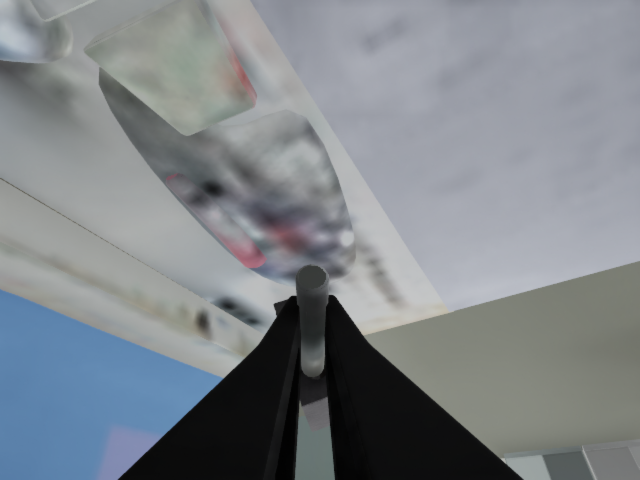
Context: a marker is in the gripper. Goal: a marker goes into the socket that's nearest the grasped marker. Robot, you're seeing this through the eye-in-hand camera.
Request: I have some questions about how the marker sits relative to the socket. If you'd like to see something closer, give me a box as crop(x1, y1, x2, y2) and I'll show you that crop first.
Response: crop(270, 320, 370, 420)
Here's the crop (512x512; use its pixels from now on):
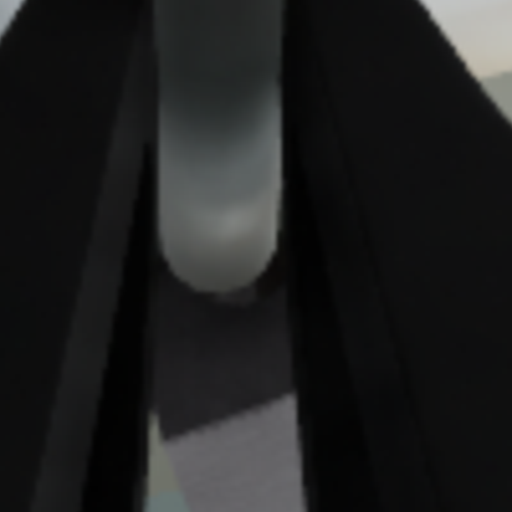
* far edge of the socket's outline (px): (223, 177)
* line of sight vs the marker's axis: 20°
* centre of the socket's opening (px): (238, 238)
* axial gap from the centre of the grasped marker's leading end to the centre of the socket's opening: 0.6 mm
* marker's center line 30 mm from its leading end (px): (217, 74)
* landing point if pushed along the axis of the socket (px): (218, 241)
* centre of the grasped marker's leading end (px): (218, 238)
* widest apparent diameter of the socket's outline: 132 px
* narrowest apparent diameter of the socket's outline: 126 px
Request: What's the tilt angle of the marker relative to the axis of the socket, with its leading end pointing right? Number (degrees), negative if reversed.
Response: -5
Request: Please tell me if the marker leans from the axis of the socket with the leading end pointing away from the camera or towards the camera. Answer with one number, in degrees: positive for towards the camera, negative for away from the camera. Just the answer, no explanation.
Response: -2
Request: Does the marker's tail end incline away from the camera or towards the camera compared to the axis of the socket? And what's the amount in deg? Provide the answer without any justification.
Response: towards, 2°
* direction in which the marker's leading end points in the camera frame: [-0.01, 0.64, 0.77]
